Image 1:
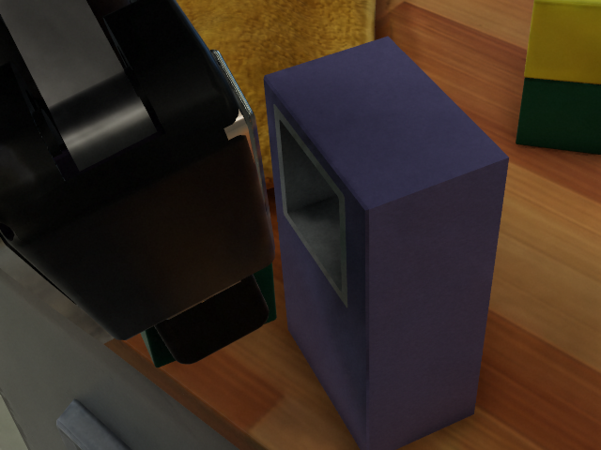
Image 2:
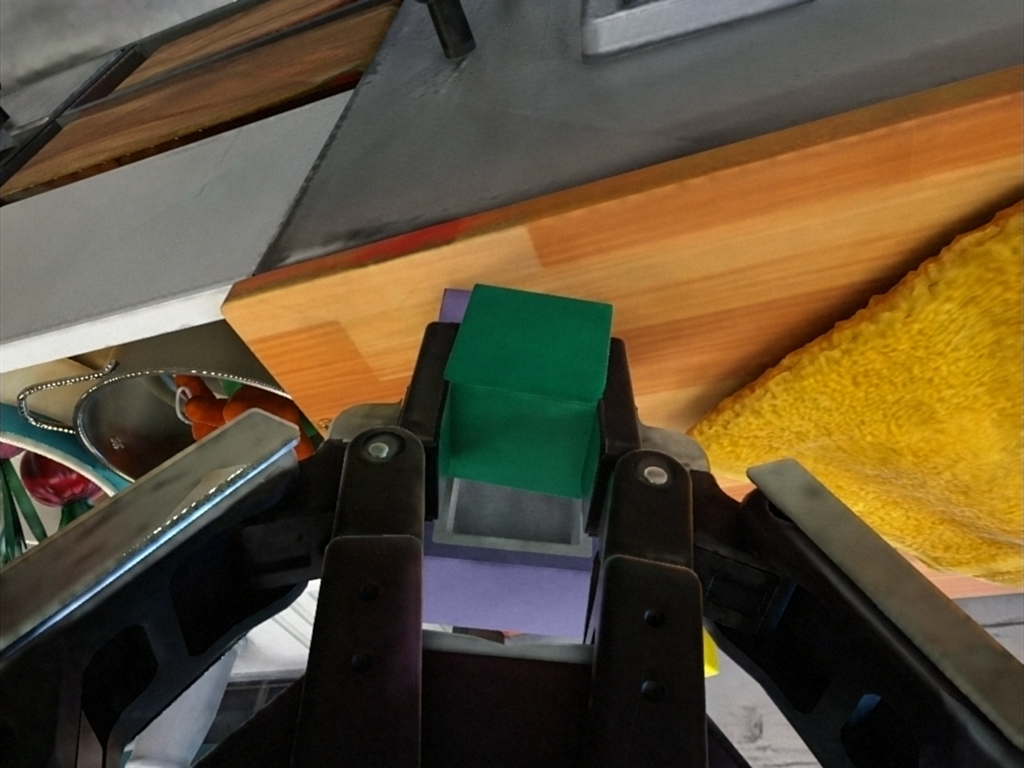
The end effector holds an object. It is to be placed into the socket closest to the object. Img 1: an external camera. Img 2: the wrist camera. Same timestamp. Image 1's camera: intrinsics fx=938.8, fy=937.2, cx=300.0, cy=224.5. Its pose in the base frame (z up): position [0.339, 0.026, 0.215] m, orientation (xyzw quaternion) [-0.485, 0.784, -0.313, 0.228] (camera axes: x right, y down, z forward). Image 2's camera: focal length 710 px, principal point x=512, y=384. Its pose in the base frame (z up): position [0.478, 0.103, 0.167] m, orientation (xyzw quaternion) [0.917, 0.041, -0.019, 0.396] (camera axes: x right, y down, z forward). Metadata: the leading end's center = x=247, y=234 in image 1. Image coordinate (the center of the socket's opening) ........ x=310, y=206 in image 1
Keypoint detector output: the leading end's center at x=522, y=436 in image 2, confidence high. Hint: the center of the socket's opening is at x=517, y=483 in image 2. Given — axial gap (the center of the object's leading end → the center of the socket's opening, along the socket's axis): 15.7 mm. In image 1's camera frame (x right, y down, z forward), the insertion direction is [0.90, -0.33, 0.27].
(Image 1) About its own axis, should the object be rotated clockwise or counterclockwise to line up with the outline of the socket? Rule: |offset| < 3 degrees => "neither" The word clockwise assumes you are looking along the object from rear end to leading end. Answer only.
Counterclockwise

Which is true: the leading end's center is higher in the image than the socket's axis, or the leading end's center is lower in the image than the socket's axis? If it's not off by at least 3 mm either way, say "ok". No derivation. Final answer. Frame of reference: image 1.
ok

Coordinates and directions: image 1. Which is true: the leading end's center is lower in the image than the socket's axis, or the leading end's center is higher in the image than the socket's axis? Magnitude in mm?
Lower, 1.2 mm

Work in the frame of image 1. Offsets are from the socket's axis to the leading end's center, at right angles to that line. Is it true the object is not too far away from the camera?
No

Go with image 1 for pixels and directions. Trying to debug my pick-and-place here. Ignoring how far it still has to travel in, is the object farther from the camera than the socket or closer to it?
Farther

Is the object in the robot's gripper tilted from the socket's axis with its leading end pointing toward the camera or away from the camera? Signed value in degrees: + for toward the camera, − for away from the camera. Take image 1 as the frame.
+1
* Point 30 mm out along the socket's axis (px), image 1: x=186, y=251
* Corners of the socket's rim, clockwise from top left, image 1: x=279, y=118, x=338, y=197, x=342, y=293, x=287, y=213
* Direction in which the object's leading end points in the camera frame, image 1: [0.90, -0.35, 0.26]
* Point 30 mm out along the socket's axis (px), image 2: x=527, y=398
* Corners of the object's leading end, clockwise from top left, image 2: x=471, y=379, x=594, y=399, x=581, y=501, x=442, y=477
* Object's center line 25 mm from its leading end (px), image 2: x=531, y=354
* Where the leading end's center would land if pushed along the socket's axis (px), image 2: x=518, y=477
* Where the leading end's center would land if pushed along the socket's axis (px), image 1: x=310, y=211
